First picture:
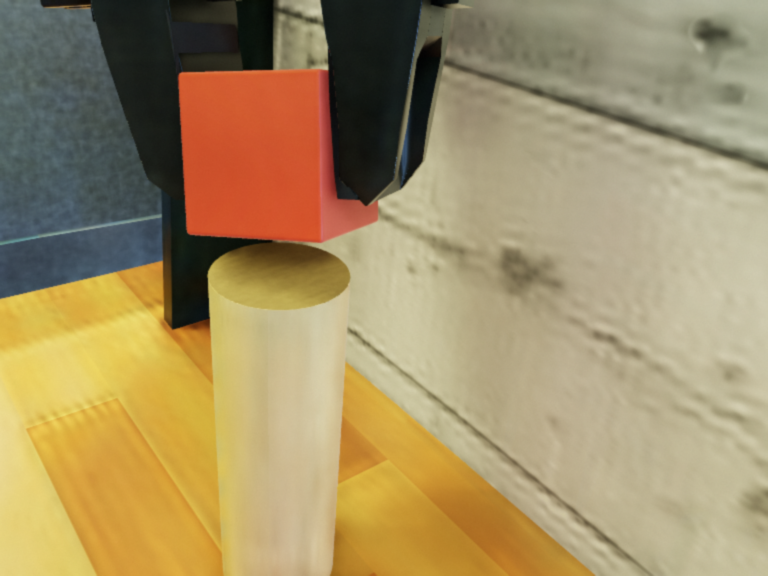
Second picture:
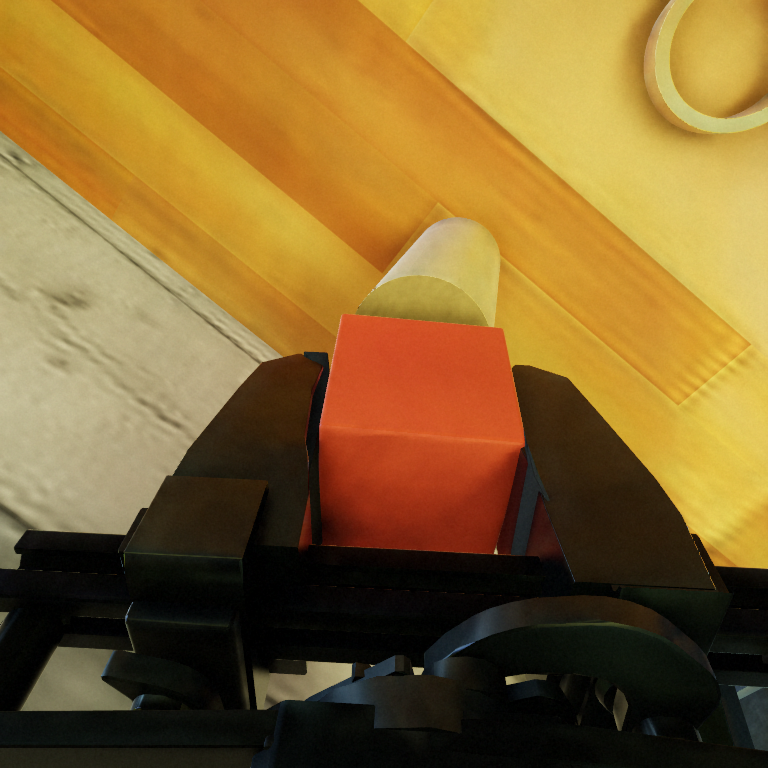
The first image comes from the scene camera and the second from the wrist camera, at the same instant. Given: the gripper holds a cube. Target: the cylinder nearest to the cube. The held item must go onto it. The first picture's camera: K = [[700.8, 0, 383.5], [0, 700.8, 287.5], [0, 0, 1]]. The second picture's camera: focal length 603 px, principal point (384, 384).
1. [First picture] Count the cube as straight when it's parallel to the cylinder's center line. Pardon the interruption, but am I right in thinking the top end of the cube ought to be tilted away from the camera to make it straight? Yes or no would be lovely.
No
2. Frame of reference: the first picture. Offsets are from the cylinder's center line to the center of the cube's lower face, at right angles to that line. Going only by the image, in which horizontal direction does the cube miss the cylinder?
Rightward
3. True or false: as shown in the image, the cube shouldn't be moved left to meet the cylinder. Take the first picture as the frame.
False
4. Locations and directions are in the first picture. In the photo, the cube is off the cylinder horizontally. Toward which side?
The right side
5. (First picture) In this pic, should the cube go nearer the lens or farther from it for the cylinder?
Nearer
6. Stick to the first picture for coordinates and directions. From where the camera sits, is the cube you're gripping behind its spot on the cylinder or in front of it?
Behind
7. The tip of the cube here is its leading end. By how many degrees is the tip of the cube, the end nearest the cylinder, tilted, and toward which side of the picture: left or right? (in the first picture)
2.4° to the right
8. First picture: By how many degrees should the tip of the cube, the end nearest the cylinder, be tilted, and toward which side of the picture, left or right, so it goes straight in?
2.4° to the left
